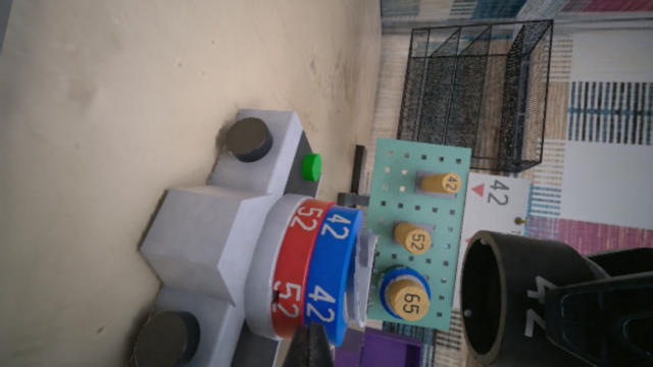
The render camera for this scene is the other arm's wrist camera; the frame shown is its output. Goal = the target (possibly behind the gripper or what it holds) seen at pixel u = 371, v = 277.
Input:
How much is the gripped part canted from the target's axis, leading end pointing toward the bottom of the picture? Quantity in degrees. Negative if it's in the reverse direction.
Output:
+1
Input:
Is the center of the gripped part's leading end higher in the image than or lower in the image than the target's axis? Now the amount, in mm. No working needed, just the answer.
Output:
2.8 mm higher
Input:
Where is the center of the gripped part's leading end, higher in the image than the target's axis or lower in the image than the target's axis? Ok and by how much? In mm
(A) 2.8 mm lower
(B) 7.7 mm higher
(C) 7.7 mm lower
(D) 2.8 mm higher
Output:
D
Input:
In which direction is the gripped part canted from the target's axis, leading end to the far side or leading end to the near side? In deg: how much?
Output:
1 degree to the near side
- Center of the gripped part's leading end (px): (477,292)
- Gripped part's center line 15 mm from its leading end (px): (519,300)
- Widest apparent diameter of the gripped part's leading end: 136 px
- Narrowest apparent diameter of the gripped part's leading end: 46 px
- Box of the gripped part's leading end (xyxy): [459, 229, 505, 365]
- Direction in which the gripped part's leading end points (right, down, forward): [-0.97, -0.12, 0.23]
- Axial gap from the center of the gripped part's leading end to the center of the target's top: 41.9 mm
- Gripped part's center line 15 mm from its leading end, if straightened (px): (520,301)
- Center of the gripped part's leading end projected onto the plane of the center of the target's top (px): (372,271)
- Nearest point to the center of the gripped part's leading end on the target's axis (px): (472,298)
